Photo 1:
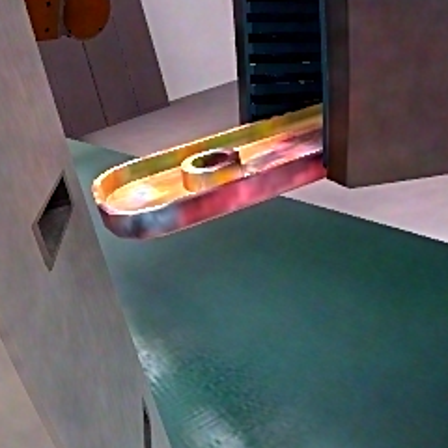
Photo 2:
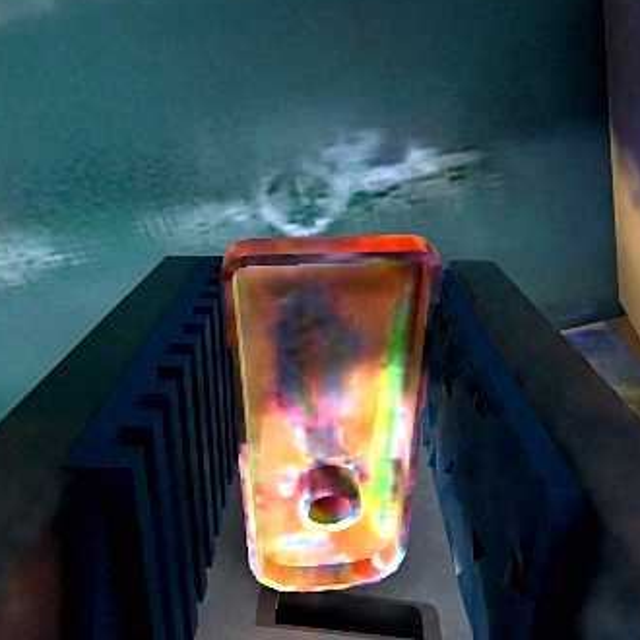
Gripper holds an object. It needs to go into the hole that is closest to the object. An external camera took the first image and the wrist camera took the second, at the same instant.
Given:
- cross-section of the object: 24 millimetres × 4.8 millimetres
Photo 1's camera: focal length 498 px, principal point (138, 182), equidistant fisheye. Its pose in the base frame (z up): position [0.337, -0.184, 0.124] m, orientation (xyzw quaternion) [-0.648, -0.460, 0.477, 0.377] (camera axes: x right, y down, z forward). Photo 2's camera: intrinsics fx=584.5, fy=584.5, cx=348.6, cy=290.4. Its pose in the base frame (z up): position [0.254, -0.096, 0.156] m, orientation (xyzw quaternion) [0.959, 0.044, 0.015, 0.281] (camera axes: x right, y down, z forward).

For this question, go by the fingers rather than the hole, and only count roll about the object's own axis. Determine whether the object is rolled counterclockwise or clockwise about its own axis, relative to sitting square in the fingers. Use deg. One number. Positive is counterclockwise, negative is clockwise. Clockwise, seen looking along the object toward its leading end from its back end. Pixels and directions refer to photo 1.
5

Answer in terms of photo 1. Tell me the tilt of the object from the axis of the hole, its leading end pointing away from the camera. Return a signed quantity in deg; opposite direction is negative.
-10

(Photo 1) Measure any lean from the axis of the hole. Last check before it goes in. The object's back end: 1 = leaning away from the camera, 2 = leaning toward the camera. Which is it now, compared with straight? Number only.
1

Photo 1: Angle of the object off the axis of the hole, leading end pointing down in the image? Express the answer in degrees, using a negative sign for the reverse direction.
3

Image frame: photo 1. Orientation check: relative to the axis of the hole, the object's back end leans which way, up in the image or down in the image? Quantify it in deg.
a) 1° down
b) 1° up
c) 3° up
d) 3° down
c

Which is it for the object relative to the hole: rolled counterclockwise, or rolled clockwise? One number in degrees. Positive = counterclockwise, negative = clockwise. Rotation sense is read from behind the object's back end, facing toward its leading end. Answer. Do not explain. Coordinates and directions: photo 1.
6

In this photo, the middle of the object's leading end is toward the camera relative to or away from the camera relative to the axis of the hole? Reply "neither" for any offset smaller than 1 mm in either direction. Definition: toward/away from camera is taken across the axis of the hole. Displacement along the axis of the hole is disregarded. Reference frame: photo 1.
away

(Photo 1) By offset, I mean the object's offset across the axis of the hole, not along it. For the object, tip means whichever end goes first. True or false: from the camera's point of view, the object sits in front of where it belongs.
False
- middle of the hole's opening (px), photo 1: (57, 212)
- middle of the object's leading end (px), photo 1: (99, 210)
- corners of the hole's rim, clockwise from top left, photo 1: (62, 175), (72, 205), (51, 262), (37, 223)
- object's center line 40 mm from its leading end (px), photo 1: (313, 139)
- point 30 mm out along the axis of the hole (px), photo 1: (247, 160)
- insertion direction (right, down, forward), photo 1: [-0.96, 0.27, 0.06]
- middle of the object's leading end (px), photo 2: (327, 575)
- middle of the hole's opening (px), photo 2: (350, 614)
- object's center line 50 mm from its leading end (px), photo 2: (331, 331)
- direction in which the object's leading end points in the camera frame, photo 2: [-0.03, 0.84, 0.54]
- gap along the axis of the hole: 5.5 mm
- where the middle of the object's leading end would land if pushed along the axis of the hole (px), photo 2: (321, 593)
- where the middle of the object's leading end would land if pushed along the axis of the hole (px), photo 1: (67, 219)
